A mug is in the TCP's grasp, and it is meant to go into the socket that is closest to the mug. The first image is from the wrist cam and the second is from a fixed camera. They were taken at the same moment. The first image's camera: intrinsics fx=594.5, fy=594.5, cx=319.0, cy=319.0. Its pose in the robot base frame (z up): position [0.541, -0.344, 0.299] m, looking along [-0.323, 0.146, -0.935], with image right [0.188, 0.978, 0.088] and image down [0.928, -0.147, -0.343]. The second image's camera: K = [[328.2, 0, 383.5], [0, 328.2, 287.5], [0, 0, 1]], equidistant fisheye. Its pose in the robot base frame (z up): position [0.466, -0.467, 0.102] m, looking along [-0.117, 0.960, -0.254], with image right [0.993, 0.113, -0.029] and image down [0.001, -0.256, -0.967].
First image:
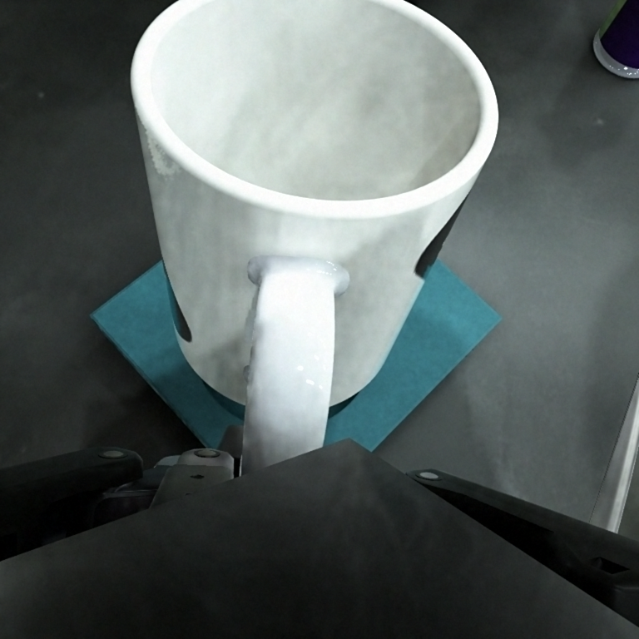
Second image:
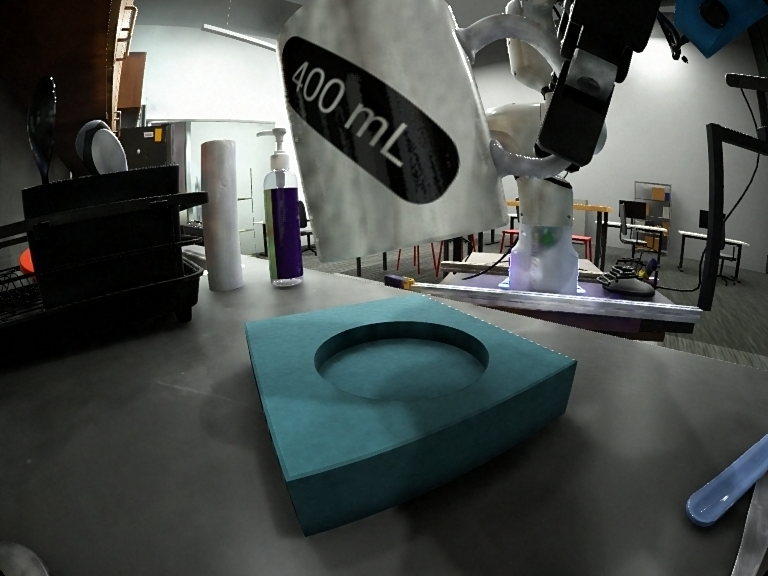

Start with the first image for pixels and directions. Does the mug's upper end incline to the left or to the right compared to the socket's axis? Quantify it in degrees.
1.2° right
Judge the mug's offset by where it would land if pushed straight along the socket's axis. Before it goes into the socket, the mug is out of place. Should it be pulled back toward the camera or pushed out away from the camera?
Pushed out
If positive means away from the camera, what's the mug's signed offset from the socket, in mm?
-7.1 mm
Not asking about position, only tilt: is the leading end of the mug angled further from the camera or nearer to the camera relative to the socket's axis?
nearer
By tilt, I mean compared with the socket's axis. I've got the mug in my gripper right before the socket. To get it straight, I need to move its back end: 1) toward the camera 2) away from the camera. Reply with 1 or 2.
1
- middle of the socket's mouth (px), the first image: (284, 338)
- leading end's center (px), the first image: (286, 312)
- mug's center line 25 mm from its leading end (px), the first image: (291, 273)
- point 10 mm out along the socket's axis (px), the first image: (285, 332)
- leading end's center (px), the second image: (414, 241)
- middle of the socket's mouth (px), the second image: (401, 351)
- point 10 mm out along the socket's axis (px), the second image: (401, 333)
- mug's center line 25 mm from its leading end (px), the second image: (402, 186)
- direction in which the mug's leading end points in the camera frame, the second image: [0.21, 0.97, 0.15]
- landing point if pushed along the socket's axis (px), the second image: (414, 353)
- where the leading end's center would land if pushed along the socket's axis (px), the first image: (281, 353)
